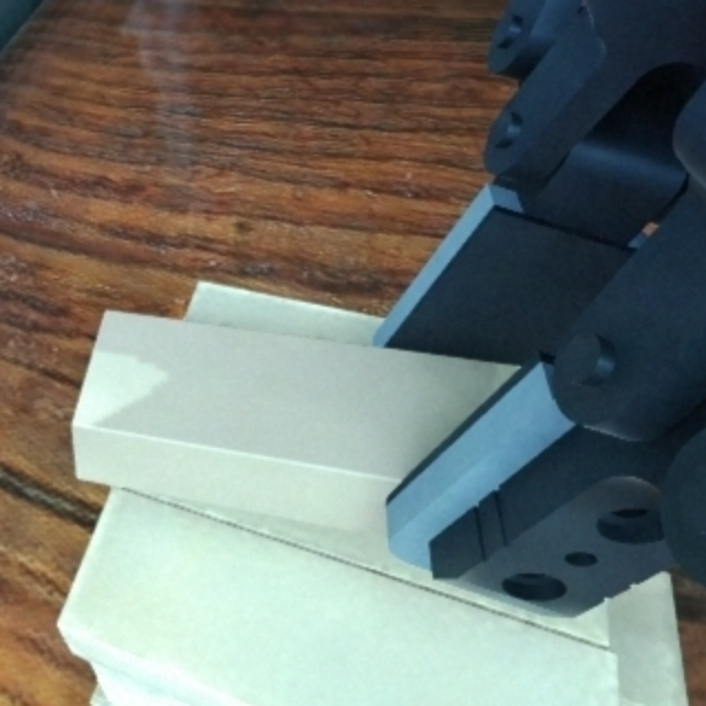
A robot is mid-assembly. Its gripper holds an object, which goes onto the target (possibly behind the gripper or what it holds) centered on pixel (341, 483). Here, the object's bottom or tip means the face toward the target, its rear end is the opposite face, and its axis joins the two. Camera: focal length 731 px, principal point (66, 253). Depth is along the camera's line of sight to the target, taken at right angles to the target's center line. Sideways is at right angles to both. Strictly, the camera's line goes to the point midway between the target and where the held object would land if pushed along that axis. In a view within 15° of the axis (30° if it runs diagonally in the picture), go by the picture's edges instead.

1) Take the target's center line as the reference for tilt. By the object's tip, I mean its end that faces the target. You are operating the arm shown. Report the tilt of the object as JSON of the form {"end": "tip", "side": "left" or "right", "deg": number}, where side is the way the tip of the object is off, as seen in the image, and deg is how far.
{"end": "tip", "side": "left", "deg": 4}

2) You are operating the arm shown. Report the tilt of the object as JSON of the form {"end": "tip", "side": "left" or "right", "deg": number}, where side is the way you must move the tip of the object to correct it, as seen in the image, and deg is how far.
{"end": "tip", "side": "right", "deg": 4}
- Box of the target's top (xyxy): [105, 368, 614, 651]
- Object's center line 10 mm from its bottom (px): (326, 418)

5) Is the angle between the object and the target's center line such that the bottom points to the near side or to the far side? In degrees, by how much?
7° to the near side

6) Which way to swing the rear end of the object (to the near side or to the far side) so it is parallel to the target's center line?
Near side

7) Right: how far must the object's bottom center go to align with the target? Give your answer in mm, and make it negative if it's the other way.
5

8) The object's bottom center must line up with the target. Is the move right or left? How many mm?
5 mm right
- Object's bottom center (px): (315, 456)
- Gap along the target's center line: 6 mm

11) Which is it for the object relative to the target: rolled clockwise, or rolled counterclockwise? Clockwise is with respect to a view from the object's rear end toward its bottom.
Counterclockwise

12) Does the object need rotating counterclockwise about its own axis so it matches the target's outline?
No
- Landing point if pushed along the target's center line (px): (312, 475)
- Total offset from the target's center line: 5 mm
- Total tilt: 8°
